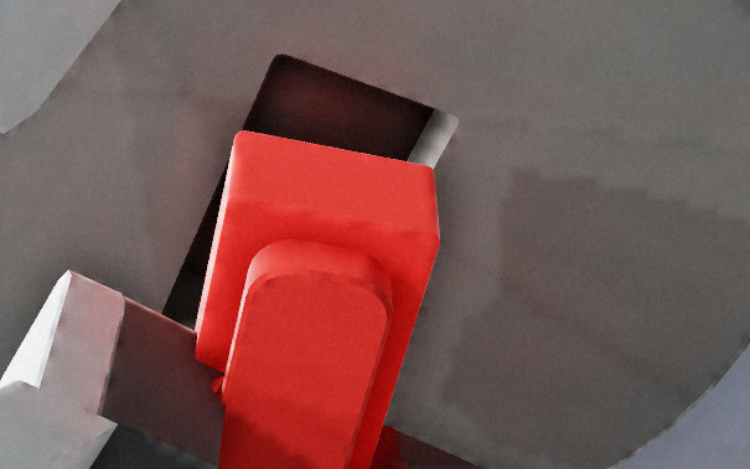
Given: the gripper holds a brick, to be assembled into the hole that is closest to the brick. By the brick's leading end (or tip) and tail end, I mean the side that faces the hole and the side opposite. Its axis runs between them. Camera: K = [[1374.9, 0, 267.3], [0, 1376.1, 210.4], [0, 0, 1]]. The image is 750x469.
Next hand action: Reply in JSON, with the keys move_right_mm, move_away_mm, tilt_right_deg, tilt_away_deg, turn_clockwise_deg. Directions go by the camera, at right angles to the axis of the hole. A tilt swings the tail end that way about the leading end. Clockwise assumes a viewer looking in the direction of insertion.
{"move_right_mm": -0.3, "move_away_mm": -0.6, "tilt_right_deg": -1, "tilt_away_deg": 5, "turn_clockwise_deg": 10}
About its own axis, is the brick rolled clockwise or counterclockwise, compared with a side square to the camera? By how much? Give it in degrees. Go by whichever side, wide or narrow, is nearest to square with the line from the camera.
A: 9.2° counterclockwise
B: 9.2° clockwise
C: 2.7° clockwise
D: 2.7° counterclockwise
B
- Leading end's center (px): x=296, y=306
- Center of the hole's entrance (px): x=299, y=226
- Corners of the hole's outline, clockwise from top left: x=276, y=51, x=461, y=118, x=319, y=373, x=157, y=321
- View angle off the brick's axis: 36.2°
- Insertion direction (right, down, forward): [0.07, -0.60, 0.80]
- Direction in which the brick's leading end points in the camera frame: [0.05, -0.53, 0.84]
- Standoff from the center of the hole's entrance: 10.4 mm
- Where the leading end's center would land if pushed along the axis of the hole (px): x=302, y=231
